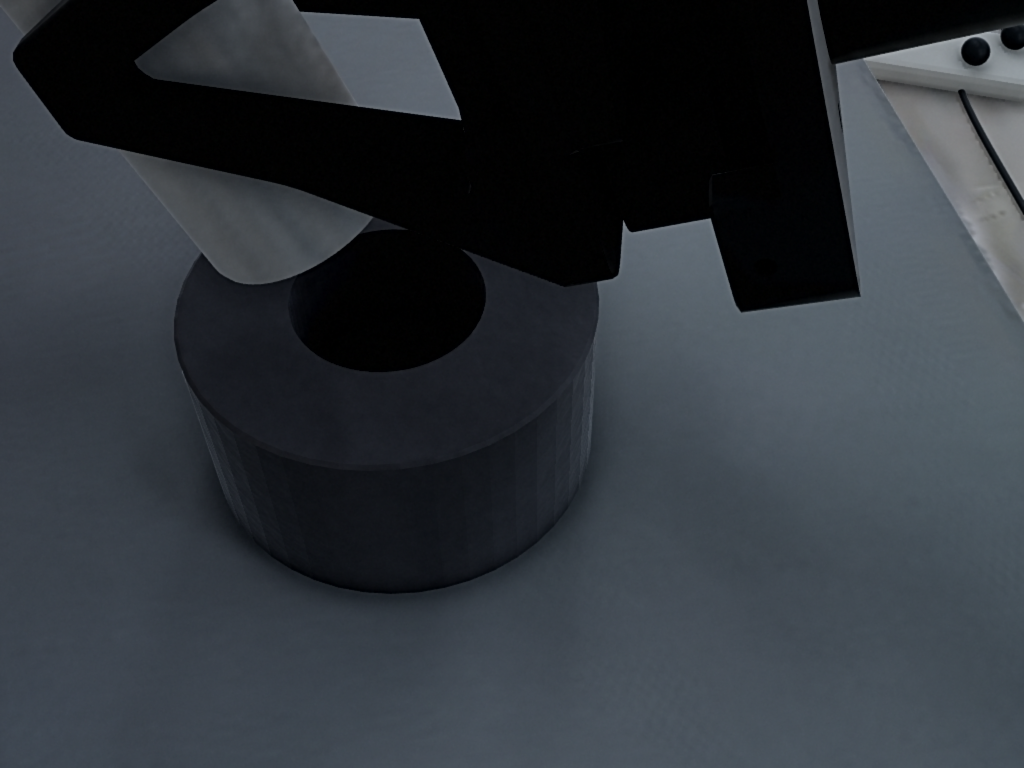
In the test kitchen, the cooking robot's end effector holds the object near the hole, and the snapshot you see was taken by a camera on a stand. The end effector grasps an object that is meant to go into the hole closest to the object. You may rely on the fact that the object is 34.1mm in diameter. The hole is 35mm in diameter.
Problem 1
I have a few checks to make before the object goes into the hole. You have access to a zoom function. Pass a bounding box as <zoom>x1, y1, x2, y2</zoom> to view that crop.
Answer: <zoom>20, 0, 650, 630</zoom>
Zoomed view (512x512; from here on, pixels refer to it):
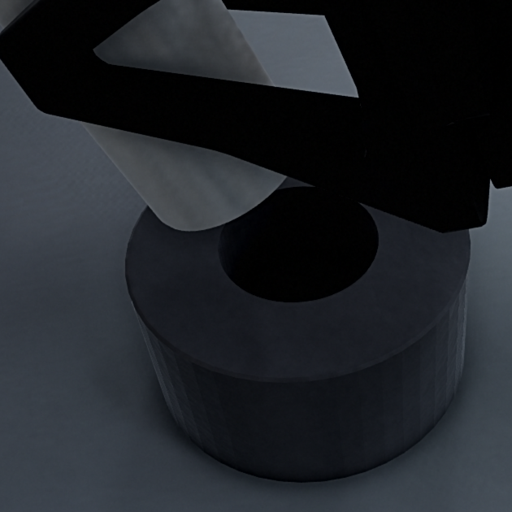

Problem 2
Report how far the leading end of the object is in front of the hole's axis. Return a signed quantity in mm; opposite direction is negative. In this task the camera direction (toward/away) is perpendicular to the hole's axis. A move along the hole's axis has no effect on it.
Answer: -3.4

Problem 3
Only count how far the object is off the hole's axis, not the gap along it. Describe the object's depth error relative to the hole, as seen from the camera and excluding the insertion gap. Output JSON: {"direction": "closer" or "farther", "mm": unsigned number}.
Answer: {"direction": "farther", "mm": 3.4}

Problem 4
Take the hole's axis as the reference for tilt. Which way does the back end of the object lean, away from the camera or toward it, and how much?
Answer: Away from the camera, 8 degrees.

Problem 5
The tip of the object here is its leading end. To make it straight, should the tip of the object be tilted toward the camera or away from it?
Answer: The tip should be tilted 8° away from the camera.

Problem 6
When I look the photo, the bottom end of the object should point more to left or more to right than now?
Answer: left

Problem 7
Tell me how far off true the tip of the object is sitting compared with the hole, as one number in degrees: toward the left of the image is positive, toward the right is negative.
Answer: -22°
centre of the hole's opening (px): (298, 241)
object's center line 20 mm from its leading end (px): (176, 96)
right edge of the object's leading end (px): (304, 135)
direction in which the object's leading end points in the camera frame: [0.40, 0.63, 0.67]
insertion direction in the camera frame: [0.01, 0.64, 0.77]
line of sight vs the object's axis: 60°
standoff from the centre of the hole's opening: 19.2 mm
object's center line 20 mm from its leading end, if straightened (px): (214, 92)
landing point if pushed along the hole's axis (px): (243, 238)
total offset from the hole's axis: 12.2 mm
